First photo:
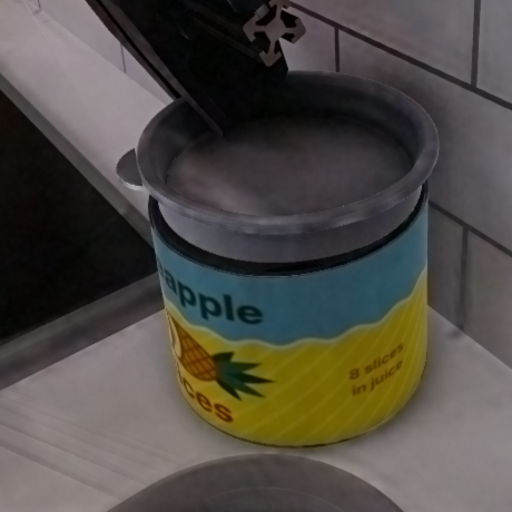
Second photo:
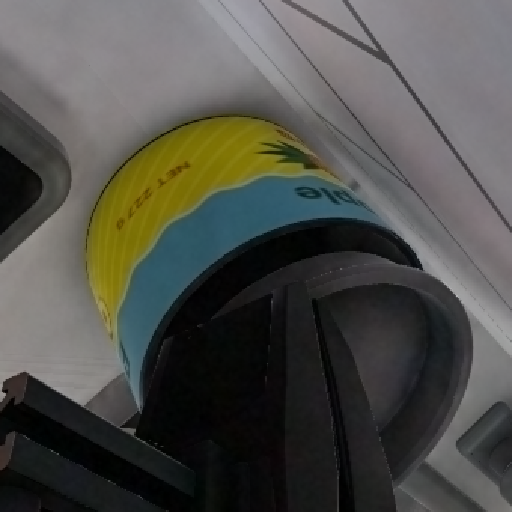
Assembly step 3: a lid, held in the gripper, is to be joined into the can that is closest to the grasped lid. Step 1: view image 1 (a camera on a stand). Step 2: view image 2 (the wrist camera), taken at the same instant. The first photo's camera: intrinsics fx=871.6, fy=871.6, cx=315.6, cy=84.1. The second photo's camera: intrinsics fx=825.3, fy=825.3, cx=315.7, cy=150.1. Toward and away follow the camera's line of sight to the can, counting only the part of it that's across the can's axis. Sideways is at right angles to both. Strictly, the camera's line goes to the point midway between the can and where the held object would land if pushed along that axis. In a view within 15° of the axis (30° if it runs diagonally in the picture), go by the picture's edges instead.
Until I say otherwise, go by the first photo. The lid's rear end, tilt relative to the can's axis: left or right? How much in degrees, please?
1° right

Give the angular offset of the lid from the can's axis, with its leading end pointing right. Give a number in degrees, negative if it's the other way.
-1

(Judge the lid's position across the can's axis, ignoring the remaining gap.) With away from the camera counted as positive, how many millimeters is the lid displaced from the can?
-3 mm

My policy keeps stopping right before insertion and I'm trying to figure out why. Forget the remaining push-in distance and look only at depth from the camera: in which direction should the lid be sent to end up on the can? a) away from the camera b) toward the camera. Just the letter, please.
a

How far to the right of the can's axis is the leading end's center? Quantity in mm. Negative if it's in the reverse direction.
1
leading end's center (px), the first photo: (290, 181)
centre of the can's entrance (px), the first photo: (288, 187)
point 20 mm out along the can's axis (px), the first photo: (281, 111)
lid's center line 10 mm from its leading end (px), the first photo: (288, 143)
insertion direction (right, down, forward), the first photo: [0.05, 0.89, 0.46]
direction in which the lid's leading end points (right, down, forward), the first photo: [0.03, 0.89, 0.46]
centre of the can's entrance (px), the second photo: (294, 355)
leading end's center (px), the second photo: (306, 377)
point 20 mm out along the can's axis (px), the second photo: (339, 422)
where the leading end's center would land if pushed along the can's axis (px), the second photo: (298, 366)
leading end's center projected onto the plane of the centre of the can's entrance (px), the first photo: (291, 195)
